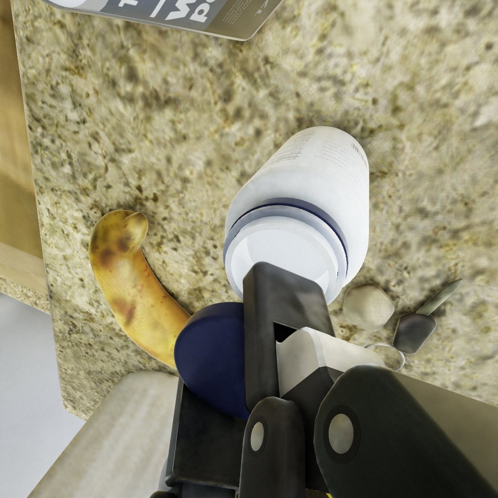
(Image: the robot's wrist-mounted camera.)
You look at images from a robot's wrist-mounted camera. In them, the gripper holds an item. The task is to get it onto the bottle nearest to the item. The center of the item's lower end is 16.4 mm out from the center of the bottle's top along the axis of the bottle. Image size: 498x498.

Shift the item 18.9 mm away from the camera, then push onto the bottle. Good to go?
Not yet. That move goes the wrong way. Swing the item's tail end 2 degrees left, pivoting on its leading end. Shift the item 18.9 mm towards the camera. Then push it straight on.
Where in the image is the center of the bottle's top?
(277, 274)
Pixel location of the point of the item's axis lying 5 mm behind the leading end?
(240, 370)
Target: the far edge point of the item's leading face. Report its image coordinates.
(229, 395)
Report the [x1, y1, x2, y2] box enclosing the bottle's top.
[224, 223, 336, 319]
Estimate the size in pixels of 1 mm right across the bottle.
3.5
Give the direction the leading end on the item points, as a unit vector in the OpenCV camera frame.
[0.25, -0.47, 0.85]
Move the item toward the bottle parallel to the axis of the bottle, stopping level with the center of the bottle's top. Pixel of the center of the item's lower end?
(261, 318)
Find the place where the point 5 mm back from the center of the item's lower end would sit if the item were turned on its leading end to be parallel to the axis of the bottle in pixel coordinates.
(239, 370)
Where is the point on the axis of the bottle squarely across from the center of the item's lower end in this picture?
(263, 309)
